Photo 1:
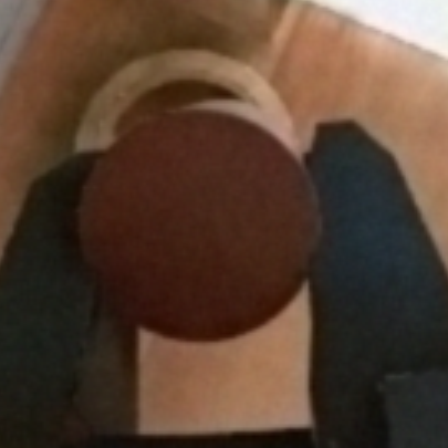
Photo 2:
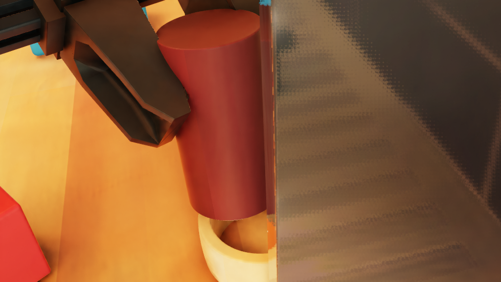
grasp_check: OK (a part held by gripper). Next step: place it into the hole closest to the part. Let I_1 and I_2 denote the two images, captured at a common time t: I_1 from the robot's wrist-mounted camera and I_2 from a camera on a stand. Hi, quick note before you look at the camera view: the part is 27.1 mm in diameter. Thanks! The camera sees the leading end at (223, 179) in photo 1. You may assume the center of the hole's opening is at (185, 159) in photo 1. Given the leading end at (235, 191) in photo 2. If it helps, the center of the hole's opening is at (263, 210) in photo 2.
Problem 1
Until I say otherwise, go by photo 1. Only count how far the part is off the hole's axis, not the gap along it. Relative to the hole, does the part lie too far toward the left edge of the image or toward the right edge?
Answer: It lies too far toward the right edge.
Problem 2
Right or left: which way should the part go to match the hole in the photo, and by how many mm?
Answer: Left, 7 mm
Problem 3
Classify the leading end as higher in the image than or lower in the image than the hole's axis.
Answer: lower
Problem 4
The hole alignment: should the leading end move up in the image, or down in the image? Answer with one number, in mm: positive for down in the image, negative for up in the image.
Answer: -4
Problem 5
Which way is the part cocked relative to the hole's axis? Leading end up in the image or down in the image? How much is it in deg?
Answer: up, 6 degrees
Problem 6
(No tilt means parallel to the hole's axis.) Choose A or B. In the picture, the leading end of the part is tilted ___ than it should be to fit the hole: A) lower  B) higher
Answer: B
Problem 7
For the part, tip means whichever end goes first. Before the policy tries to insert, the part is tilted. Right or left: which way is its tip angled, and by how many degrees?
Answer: Right, 3 degrees
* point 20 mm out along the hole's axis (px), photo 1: (179, 156)
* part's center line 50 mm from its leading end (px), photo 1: (198, 227)
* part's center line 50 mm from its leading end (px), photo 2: (209, 29)
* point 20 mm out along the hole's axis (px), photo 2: (257, 160)
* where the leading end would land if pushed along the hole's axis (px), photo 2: (238, 214)
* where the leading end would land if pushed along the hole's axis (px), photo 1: (223, 179)
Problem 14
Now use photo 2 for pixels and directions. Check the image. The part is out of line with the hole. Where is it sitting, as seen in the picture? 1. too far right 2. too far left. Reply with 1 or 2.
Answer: 2
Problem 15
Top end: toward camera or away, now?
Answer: away
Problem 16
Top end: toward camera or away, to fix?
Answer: toward
